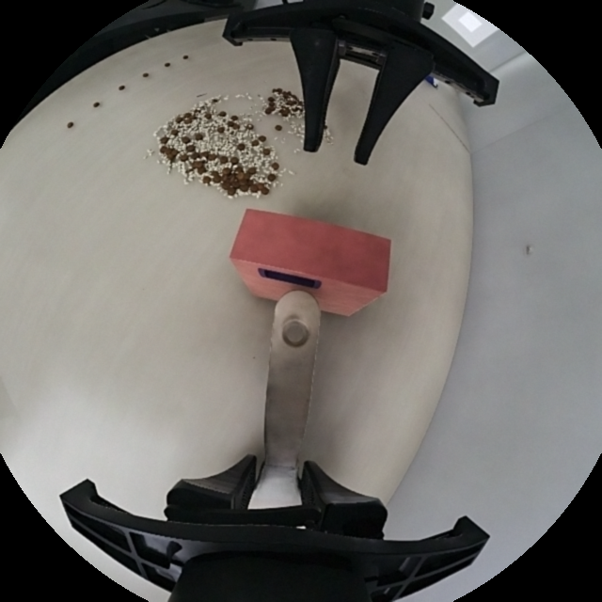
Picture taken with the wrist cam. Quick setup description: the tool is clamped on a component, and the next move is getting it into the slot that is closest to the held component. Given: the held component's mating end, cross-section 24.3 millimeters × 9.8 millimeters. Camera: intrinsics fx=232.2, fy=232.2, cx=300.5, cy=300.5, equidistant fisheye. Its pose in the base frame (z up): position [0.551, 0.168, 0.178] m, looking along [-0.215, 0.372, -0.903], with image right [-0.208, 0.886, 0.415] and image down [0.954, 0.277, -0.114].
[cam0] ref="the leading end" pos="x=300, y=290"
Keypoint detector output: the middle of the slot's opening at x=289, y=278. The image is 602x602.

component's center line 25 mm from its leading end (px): x=295, y=336
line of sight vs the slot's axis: 73°
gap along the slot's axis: 2.6 mm
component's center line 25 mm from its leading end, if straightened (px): x=290, y=335
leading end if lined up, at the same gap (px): x=288, y=283
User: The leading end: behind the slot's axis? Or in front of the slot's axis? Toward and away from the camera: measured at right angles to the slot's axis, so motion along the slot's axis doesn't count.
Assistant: behind
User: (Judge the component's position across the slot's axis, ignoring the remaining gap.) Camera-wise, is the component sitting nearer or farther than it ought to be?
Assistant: farther
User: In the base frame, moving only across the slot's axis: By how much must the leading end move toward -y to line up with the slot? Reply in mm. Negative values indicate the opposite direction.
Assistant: 9.1
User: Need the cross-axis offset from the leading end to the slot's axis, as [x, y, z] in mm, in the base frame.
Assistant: [0.0, -9.1, 4.9]
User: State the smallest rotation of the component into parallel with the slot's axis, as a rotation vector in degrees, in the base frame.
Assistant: [0, -3, -8]
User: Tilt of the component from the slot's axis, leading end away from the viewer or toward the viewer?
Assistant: toward
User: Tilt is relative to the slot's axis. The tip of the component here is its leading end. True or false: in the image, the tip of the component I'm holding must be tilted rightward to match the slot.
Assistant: True
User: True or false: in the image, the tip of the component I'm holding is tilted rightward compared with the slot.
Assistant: False
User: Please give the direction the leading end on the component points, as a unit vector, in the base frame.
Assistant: [-0.99, -0.13, 0.05]
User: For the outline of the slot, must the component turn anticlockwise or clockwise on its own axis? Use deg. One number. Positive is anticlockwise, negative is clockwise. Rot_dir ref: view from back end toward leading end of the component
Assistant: 1
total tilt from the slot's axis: 8°
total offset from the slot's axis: 10.3 mm
